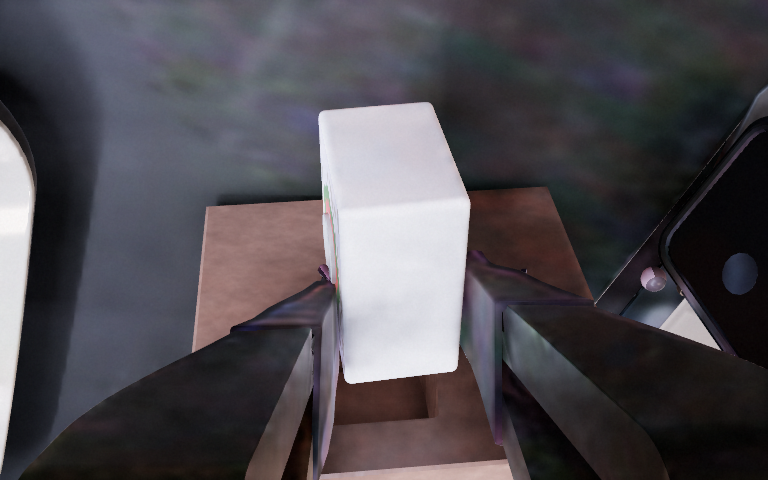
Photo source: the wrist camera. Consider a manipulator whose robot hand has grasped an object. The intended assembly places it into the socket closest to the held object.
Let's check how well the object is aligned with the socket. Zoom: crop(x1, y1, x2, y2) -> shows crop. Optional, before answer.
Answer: crop(230, 60, 650, 480)
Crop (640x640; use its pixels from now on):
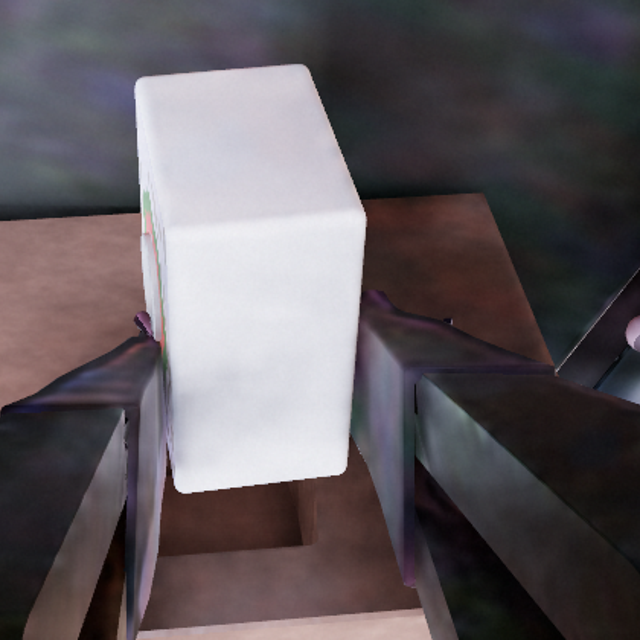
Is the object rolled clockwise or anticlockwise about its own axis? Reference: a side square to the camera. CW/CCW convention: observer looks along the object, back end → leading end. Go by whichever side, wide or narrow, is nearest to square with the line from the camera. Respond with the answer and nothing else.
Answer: anticlockwise
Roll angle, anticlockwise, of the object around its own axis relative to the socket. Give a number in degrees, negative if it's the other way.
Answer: 4
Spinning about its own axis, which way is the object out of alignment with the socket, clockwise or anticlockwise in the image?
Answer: It's out anticlockwise.
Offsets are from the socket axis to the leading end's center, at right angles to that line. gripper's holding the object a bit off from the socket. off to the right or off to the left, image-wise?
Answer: to the right
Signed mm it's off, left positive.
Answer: -2.5 mm
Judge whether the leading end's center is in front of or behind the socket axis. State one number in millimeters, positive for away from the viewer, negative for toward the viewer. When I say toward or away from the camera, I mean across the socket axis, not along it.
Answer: 0.2
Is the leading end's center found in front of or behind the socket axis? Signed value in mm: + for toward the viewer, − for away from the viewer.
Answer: -0.2
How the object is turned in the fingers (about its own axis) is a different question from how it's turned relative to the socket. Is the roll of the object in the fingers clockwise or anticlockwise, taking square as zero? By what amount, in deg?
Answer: anticlockwise, 6°
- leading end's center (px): (241, 396)
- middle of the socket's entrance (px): (221, 456)
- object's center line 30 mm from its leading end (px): (242, 191)
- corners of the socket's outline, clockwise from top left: (129, 378), (293, 367), (326, 544), (138, 558)
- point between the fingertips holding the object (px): (251, 339)
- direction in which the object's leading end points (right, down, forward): [0.00, 0.77, 0.63]
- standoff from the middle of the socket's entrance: 10.0 mm
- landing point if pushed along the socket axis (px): (241, 454)
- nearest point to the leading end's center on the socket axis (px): (220, 397)
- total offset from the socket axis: 2.5 mm
